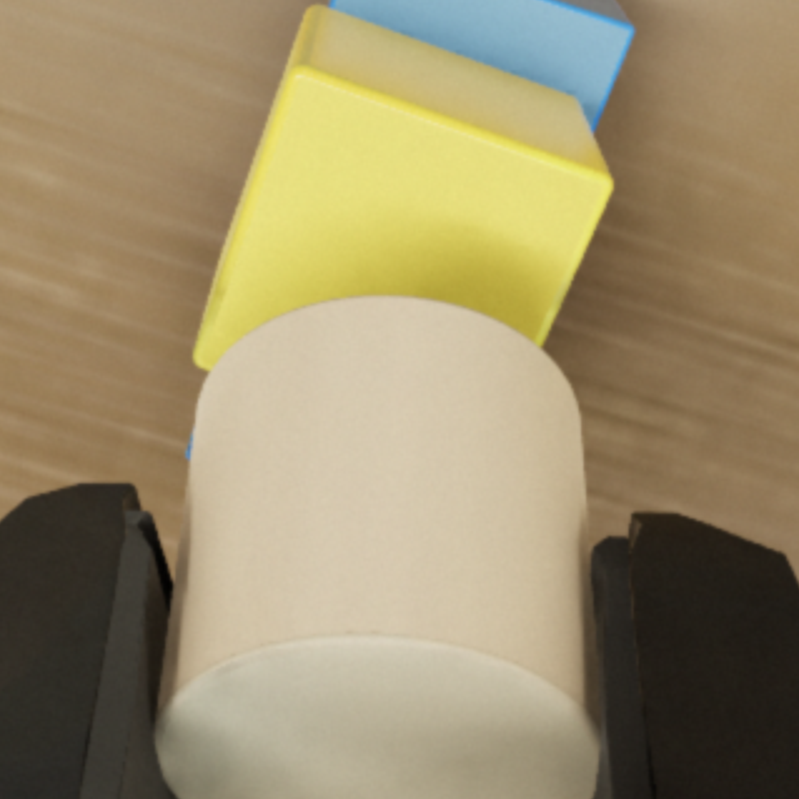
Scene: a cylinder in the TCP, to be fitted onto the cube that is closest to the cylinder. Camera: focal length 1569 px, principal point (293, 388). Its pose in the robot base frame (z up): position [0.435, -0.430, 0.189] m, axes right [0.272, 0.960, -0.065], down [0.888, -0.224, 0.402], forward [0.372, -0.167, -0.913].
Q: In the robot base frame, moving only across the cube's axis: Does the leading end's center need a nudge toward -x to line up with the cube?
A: Yes

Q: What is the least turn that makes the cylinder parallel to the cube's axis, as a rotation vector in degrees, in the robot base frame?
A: [-7, -22, 0]

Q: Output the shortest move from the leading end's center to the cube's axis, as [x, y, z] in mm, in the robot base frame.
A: [-6.2, 2.3, 0.0]

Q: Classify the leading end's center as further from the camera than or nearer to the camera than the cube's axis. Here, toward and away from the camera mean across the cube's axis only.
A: Further

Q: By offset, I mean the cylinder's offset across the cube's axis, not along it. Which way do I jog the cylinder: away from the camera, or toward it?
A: toward

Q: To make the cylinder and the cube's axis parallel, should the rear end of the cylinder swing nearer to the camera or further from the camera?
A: Nearer

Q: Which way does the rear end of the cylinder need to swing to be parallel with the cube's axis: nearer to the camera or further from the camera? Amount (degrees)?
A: Nearer, 23 degrees

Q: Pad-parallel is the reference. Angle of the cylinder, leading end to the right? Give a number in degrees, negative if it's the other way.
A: 0

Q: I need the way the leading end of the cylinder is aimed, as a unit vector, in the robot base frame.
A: [-0.38, 0.11, -0.92]
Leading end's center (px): (386, 428)
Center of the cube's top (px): (396, 276)
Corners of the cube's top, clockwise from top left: (291, 59), (622, 178), (490, 471), (185, 367)
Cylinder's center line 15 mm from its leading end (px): (381, 583)
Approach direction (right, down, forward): [0.07, -0.40, 0.91]
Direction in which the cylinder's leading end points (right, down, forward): [0.07, -0.73, 0.68]
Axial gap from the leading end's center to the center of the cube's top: 17.2 mm
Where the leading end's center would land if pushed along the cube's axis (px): (388, 346)
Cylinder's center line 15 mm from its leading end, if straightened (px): (384, 520)
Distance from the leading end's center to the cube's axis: 6.6 mm
